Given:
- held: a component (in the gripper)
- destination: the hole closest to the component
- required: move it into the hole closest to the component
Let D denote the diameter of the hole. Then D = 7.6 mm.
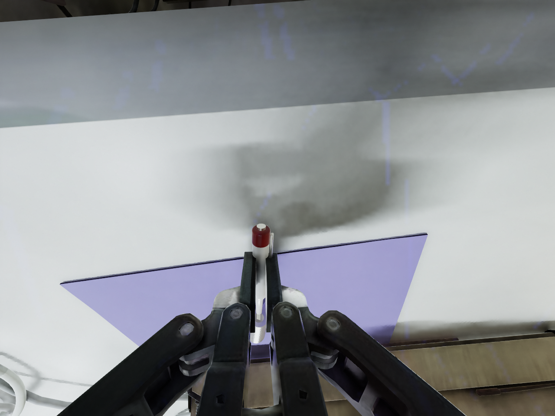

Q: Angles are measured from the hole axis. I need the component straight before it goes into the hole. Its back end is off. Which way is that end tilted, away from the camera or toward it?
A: Away from the camera.
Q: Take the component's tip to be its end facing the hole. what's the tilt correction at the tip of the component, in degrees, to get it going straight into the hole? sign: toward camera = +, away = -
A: -7°
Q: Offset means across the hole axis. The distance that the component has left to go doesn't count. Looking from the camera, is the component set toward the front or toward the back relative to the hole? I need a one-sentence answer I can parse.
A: It is set toward the front.
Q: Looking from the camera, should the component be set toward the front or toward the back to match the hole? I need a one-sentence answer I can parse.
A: It should be set toward the back.
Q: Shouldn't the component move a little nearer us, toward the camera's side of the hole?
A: No
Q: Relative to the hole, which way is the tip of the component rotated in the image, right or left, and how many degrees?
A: Right, 5 degrees
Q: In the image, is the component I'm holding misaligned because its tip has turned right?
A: Yes
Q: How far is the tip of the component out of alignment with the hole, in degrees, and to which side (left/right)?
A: 5 degrees, right
